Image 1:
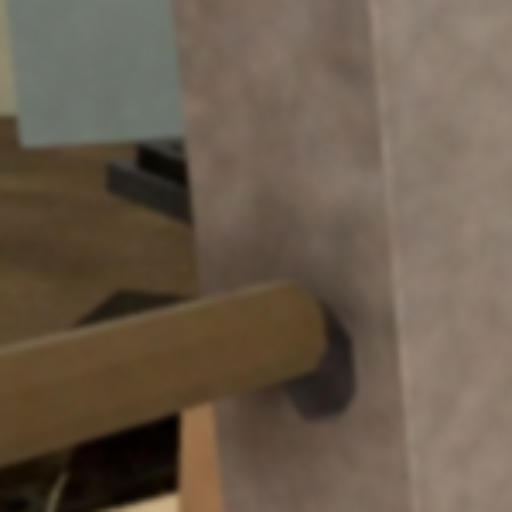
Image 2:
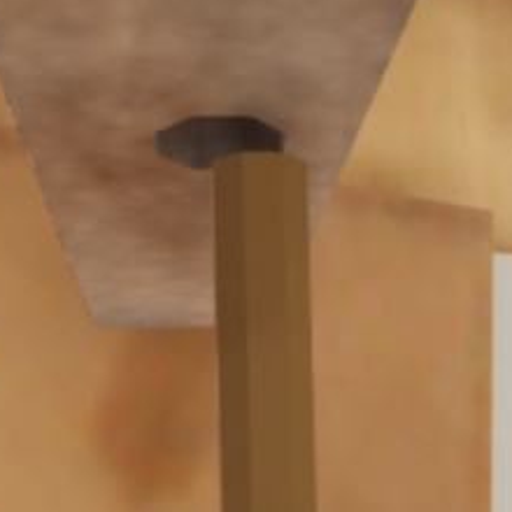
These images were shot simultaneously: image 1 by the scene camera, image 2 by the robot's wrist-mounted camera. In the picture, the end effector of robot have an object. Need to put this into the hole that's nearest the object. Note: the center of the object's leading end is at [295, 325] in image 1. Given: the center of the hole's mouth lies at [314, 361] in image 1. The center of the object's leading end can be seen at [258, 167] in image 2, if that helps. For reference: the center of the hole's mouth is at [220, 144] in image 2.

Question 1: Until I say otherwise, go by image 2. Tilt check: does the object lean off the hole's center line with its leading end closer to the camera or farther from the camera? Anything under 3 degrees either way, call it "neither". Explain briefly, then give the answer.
If it were straight, the object would be seen about 68° from end-on
It's seen about 73° from end-on
Its rear end leans 73 - 68 = 5° farther from the camera, so its leading end points closer to the camera
Final answer: closer
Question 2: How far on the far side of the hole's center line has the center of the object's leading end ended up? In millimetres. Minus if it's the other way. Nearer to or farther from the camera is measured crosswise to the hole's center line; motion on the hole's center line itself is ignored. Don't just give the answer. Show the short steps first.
Image 2: leading end at [258, 167], hole at [220, 144]
Image 1: leading end at [295, 325], hole at [314, 361]
Let g be the gap along the axis, d the offset away from image 2's camera, and s the offset to the right in image 2
s ≈ 3.4 mm
In image 2 it looks 2.0 mm out along the axis: 0.92 g + 0.39 d - 0.01 s = 2.0
In image 1 it looks -3.7 mm across the axis (down is positive): 0.99 d + 0.11 s = -3.7
Solving: g = 4.0 mm, d = -4.1 mm
Final answer: -4.1
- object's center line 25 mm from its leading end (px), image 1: [34, 396]
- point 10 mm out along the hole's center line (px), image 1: [223, 380]
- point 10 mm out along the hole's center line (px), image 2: [224, 246]
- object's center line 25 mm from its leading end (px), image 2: [265, 441]
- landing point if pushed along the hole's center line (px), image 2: [256, 125]
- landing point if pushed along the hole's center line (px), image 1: [330, 319]
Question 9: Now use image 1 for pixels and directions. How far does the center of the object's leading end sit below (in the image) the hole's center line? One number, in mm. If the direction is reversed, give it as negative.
-3.7
